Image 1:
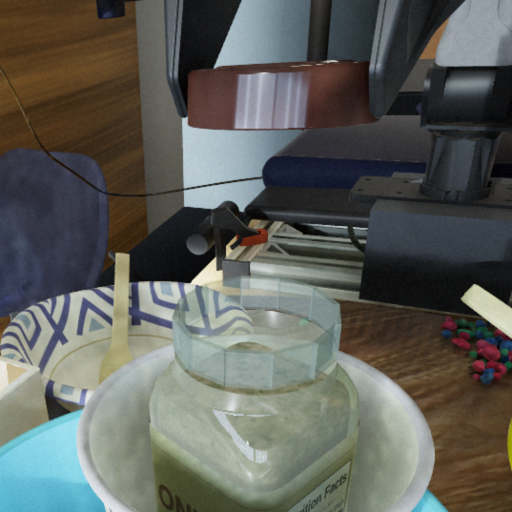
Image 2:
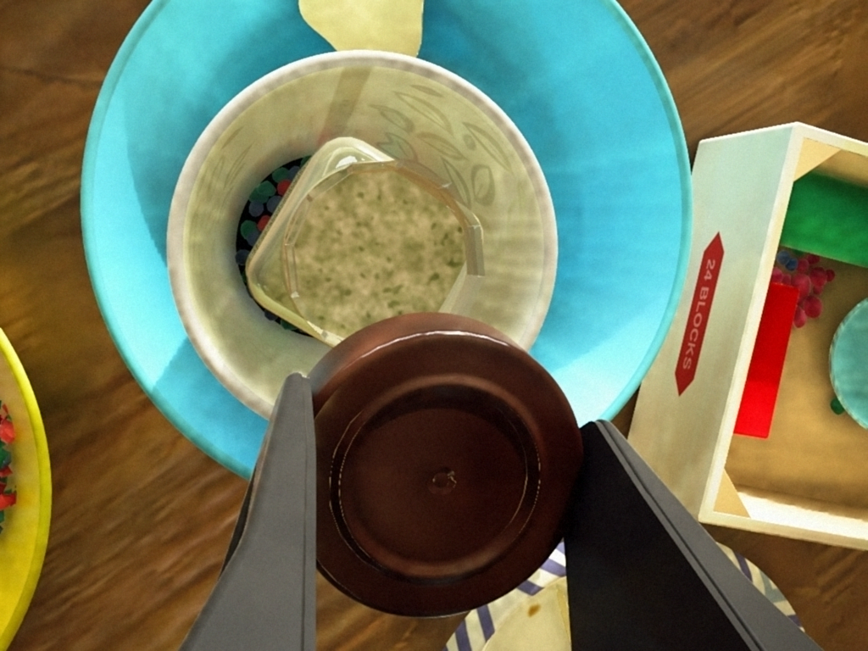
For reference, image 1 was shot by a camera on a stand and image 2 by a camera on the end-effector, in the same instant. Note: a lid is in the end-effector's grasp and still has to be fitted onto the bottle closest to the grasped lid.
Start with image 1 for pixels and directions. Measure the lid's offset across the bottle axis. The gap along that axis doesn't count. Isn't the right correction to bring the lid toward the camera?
Yes

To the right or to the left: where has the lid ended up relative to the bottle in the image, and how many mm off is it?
To the right, 4.0 mm

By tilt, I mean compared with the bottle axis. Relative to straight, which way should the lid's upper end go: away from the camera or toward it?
Its upper end should go toward the camera.

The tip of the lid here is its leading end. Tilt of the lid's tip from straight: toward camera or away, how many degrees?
Toward, 7°

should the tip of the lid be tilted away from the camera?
yes
